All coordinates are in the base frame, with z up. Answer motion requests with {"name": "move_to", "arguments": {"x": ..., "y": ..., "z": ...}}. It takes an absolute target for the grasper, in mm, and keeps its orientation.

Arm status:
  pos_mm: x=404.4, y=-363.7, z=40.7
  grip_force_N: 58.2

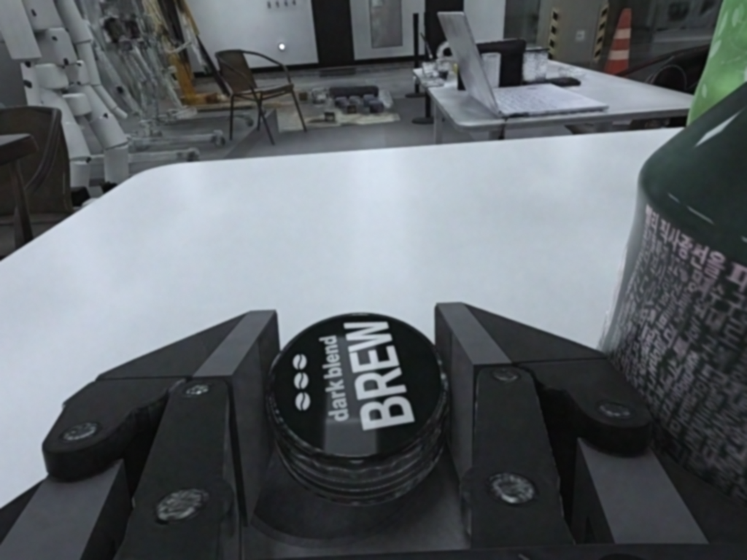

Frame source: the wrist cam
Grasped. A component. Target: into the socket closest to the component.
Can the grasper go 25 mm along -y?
{"name": "move_to", "arguments": {"x": 404.4, "y": -388.7, "z": 40.7}}
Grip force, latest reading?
58.2 N
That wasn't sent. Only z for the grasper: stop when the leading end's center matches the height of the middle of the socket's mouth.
{"name": "move_to", "arguments": {"x": 404.4, "y": -363.7, "z": 32.5}}
